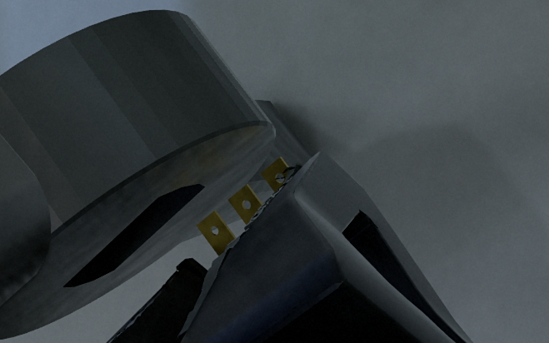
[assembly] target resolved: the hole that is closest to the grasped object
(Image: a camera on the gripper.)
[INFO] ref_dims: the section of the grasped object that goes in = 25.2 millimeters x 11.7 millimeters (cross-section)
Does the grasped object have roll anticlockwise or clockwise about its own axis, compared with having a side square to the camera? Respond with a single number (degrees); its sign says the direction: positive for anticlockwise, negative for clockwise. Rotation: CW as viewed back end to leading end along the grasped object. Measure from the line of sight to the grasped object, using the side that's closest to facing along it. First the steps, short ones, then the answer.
Across its leading end, its midline runs from [196, 225] to [280, 157]
Square to the camera, that would run from [190, 226] to [284, 157]
So it's rolled about 22° anticlockwise
Final answer: 22

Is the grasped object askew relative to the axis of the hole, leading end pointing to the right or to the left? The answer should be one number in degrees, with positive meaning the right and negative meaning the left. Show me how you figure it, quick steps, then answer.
Leading end at [237, 191]
10 mm back along its center line: [270, 236]
If it were straight, that would be at [270, 236]
The difference has a component of 0.2 px to the right
At about 5.61 px/mm, that's 0.2 / 5.61 = 0.0 mm
Its back end leans asin(0.0 / 10) = 0° that way
Final answer: 0

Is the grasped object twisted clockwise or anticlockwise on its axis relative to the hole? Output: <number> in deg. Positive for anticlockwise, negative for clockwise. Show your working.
Across its leading end, its midline runs from [196, 225] to [280, 157]
Matched to the hole, that would run from [197, 224] to [279, 157]
So it's rolled about 2° clockwise
Final answer: -2

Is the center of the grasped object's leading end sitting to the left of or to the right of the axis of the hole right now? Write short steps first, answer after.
Leading end at [237, 191], hole at [134, 236]
Gap along the axis ≈ 3.9 mm
Pushed straight in, it lands at [224, 174]
Its miss has a component of 109.5 px to the right
Scale that way ≈ 5.63 px/mm
Offset = 109.5 / 5.63 = 19.4 mm
Final answer: right

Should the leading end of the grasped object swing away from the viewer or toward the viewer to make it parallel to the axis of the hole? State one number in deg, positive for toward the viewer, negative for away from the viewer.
-5

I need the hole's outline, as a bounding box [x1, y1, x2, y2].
[63, 184, 204, 287]

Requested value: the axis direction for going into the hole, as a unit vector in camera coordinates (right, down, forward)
[-0.59, -0.79, 0.14]

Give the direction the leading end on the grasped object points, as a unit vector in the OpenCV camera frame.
[-0.59, -0.80, 0.06]
